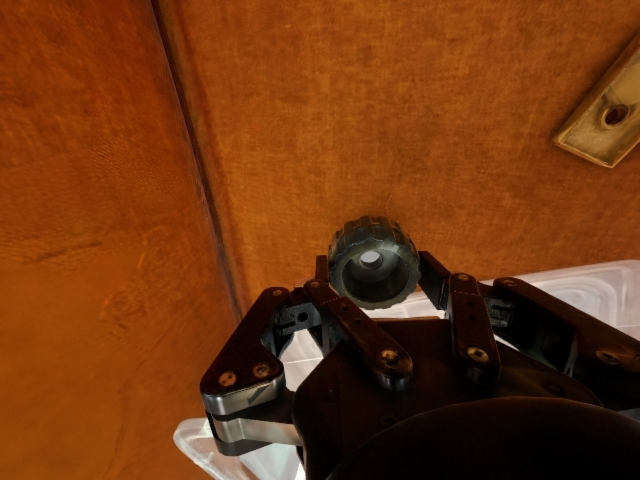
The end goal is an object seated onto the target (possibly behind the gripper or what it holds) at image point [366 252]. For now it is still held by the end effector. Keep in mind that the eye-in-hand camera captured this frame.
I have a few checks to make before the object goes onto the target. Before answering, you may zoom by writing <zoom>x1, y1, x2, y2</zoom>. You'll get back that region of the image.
<zoom>290, 190, 430, 330</zoom>
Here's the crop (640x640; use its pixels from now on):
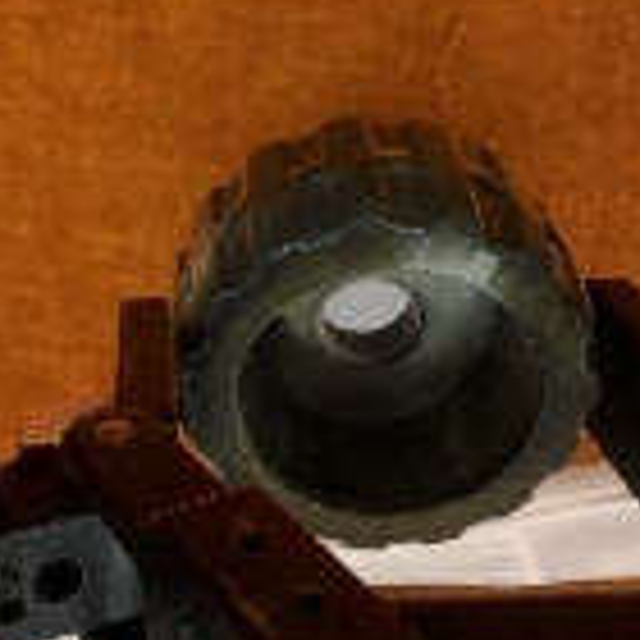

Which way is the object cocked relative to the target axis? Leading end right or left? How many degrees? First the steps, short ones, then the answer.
Leading end at (362, 288)
20 mm back along its center line: (377, 361)
If it were straight, that would be at (369, 362)
The difference has a component of 8.8 px right
At about 7.05 px/mm, that's 8.8 / 7.05 = 1.2 mm
Its back end leans asin(1.2 / 20) = 3° that way, so its leading end points left
Final answer: left, 3 deg

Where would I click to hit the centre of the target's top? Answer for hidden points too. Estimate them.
(350, 285)

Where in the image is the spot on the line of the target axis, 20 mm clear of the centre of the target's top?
(355, 357)

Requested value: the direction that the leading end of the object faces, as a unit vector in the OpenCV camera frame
[0.07, -0.48, 0.88]

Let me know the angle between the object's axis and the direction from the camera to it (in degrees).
32 deg

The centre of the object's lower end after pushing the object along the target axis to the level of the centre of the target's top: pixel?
(362, 282)
